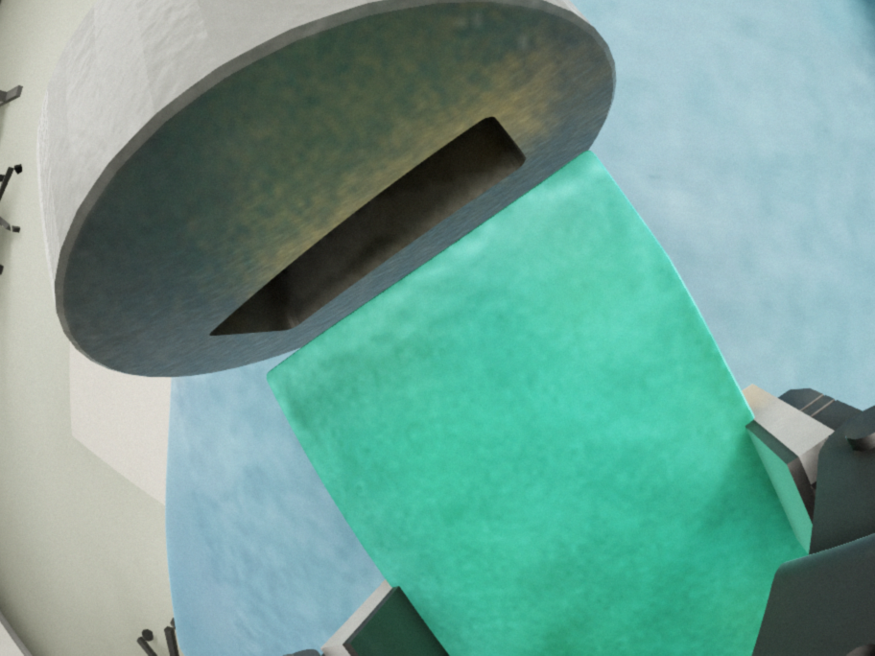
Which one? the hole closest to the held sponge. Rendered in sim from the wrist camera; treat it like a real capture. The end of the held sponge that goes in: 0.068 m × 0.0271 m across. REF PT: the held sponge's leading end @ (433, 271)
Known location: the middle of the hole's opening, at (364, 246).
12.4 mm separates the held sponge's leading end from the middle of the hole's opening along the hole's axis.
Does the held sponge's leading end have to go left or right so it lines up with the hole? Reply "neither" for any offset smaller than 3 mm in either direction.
Left
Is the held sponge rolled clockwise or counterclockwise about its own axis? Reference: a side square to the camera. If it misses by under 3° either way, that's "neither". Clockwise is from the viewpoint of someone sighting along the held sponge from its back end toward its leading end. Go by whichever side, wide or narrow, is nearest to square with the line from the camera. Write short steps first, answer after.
Across its leading end, its midline runs from (302, 361) to (595, 164)
Square to the camera, that would run from (277, 363) to (591, 181)
So it's rolled about 16° counterclockwise
=> Counterclockwise
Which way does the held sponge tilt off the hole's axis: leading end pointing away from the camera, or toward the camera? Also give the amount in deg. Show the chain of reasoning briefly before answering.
Leading end at (433, 271)
50 mm back along its center line: (577, 513)
If it were straight, that would be at (575, 516)
The difference has a component of 1.2 px away from the camera
At about 1.8 px/mm, that's 1.2 / 1.8 = 0.7 mm
Its back end leans asin(0.7 / 50) = 1° that way, so its leading end points toward the camera
=> 1° toward
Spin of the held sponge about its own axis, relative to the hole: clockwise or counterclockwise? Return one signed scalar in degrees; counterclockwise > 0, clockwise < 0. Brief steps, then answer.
Across its leading end, its midline runs from (302, 361) to (595, 164)
Matched to the hole, that would run from (304, 361) to (595, 163)
So it's rolled about 1° clockwise
=> -1
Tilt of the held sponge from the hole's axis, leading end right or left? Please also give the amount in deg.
1° left
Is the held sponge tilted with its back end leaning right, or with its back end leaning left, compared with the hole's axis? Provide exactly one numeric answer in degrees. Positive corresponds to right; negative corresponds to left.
+1
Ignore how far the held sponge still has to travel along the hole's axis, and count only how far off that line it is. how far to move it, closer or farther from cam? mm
farther, 5.2 mm
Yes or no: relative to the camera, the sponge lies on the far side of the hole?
No
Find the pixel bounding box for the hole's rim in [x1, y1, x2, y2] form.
[206, 112, 529, 336]
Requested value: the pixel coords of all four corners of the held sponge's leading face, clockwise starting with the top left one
(260, 369), (591, 139), (598, 182), (336, 355)
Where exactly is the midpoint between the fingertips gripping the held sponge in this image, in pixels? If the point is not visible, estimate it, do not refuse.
(596, 530)
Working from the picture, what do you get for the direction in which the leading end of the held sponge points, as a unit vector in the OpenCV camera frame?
[-0.51, -0.85, 0.16]
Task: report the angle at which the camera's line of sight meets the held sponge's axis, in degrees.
76
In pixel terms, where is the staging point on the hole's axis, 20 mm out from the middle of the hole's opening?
(412, 336)
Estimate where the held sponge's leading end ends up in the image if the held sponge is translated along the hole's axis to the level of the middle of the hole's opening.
(401, 214)
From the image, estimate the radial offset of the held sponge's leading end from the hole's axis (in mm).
10.4
